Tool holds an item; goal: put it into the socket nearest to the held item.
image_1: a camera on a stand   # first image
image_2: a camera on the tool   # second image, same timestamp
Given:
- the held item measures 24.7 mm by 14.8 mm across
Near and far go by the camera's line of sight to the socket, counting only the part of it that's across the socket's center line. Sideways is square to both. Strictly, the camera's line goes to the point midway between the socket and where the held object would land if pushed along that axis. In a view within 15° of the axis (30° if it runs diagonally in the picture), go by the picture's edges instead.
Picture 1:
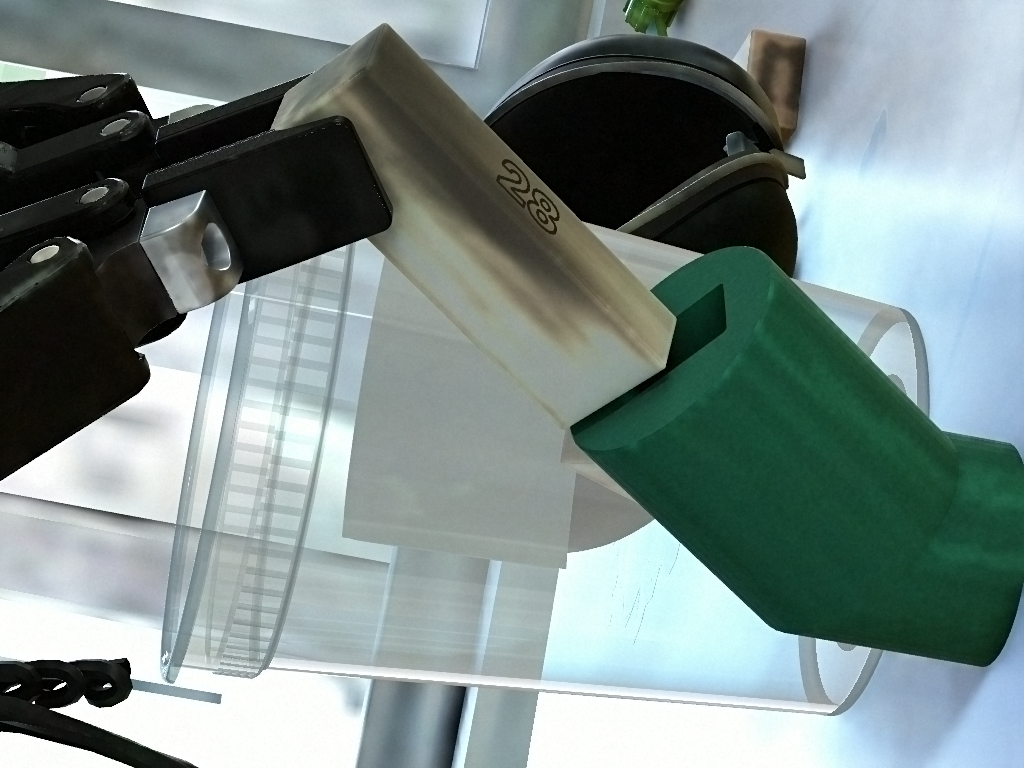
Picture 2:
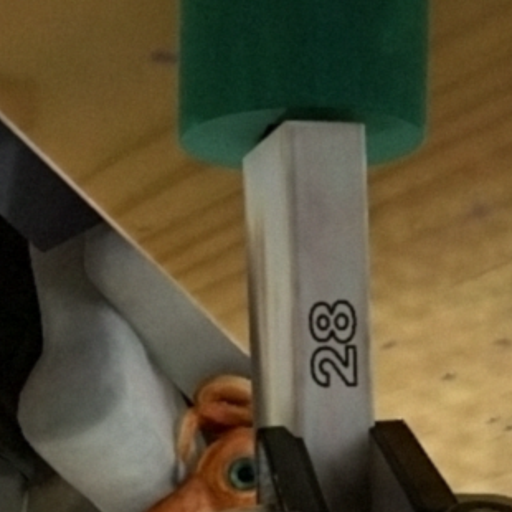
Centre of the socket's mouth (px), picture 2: (300, 144)
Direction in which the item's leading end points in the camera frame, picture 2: [-0.04, -1.00, -0.04]
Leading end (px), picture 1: (620, 375)
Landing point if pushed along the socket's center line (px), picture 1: (627, 382)
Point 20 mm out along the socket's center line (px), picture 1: (592, 273)
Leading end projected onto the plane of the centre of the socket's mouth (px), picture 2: (300, 129)

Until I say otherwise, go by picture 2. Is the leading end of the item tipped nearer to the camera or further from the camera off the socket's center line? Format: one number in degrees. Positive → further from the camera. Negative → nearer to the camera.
-0.4

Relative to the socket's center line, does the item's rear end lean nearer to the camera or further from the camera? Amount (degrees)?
Further, 0.4°
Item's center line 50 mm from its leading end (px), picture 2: (310, 417)

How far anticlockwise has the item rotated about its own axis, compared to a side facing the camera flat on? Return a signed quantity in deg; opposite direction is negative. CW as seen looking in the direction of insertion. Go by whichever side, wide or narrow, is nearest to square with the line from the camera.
-20.9
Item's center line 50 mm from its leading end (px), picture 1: (426, 181)
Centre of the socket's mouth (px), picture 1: (668, 347)

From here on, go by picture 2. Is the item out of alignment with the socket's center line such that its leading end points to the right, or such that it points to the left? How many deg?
Left, 3.1°

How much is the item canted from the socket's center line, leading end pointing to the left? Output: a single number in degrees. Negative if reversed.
3.1
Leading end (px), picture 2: (300, 140)
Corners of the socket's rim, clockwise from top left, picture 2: (268, 123), (356, 126), (327, 162), (251, 160)

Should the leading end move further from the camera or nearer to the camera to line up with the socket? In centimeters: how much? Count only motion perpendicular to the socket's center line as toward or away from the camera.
Further, 0.96 cm

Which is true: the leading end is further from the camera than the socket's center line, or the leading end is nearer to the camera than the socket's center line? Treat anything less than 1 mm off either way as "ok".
Nearer

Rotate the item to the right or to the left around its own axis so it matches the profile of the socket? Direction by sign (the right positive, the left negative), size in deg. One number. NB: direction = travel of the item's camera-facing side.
-10.5

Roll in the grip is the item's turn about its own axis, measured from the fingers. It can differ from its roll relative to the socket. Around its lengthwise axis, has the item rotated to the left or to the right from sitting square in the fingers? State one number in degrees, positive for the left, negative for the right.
-12.5
